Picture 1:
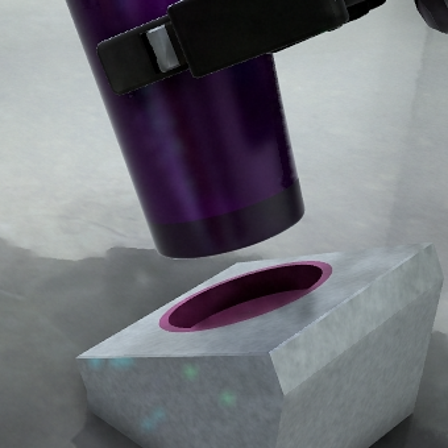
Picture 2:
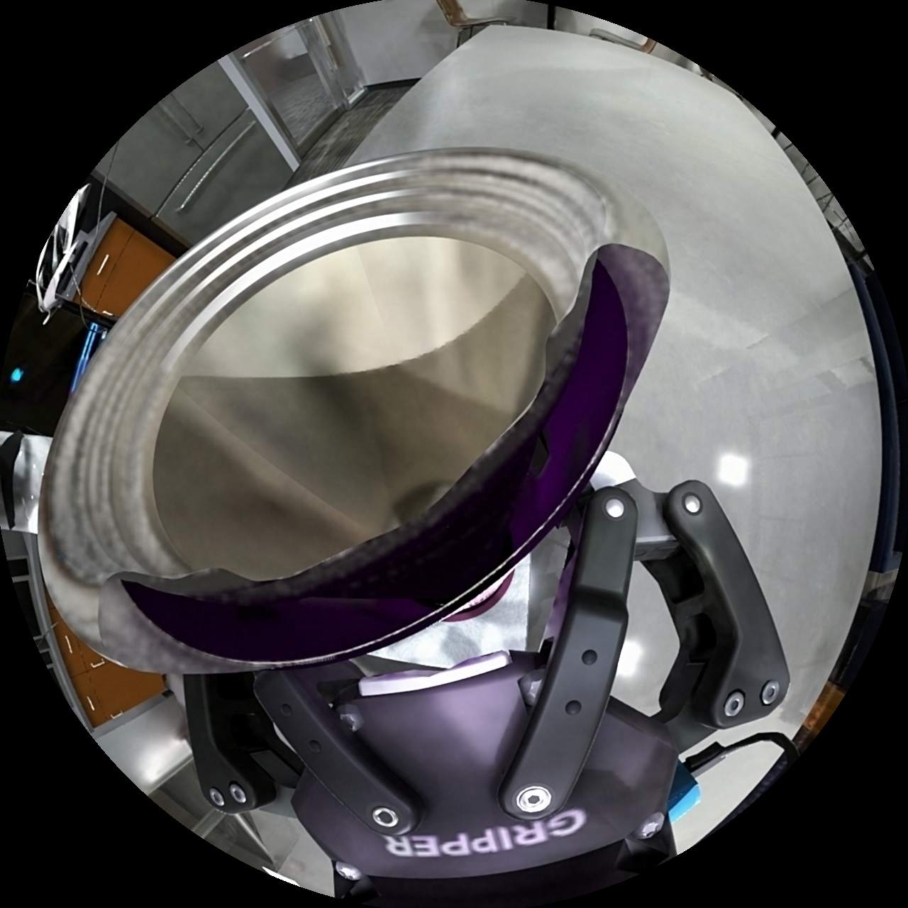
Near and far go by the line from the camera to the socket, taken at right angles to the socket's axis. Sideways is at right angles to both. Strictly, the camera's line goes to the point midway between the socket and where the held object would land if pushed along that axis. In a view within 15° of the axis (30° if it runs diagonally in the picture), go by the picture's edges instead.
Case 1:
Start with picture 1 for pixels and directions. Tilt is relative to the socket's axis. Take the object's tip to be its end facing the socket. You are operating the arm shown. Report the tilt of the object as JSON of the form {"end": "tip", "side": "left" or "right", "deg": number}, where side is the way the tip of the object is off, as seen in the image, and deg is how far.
{"end": "tip", "side": "left", "deg": 3}

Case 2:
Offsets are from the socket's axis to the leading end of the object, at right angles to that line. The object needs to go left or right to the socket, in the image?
Left

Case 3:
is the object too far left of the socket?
no

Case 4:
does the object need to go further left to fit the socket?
yes

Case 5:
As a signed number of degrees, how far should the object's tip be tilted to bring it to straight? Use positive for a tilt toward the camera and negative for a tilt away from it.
+4°

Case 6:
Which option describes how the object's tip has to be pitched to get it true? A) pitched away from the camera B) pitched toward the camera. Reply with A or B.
B
